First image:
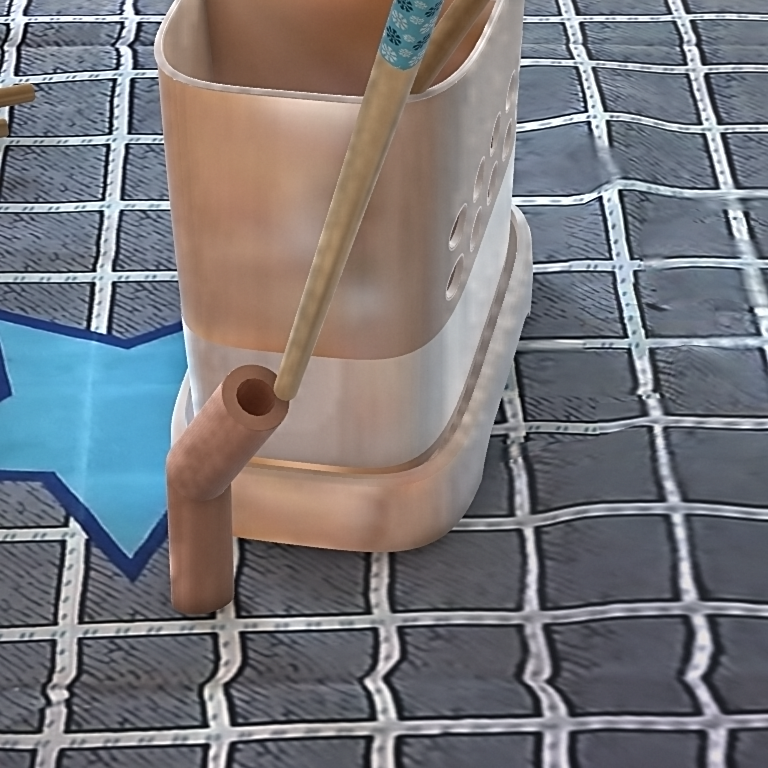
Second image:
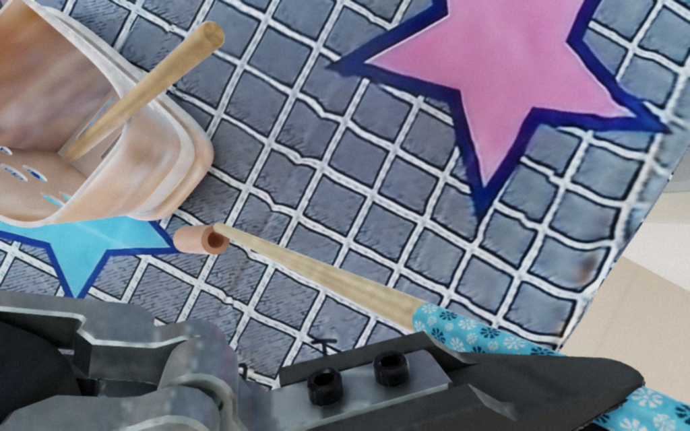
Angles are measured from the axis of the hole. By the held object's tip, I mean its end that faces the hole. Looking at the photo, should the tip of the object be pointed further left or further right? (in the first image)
It should be pointed further left.

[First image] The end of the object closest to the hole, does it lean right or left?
It leans right.

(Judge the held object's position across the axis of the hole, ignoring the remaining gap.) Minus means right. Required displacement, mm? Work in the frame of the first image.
7 mm

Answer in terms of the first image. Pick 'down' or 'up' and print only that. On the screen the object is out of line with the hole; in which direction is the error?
up
